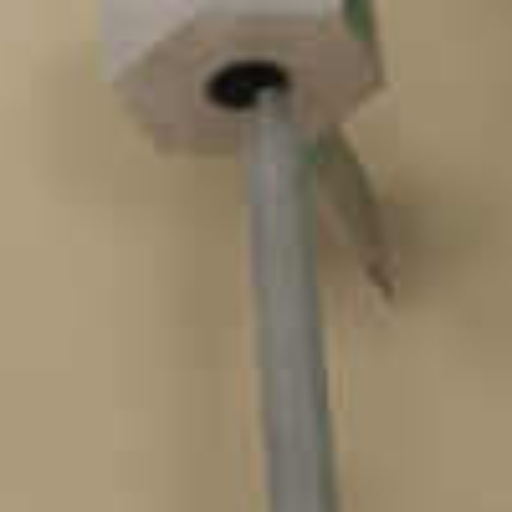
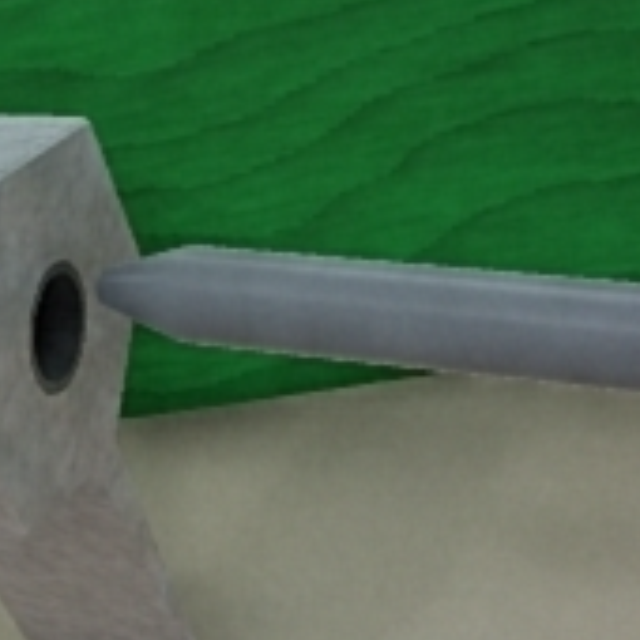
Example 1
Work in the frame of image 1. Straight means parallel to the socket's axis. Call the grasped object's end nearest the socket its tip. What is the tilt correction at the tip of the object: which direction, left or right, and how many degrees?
Left, 3°
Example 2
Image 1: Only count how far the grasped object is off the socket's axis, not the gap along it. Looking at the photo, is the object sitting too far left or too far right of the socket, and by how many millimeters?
Too far right, 1.9 mm
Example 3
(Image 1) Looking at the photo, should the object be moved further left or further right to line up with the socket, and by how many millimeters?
Further left, 1.9 mm
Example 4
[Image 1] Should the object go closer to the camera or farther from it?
Farther
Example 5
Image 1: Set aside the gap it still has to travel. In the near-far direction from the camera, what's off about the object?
It's too near the camera.
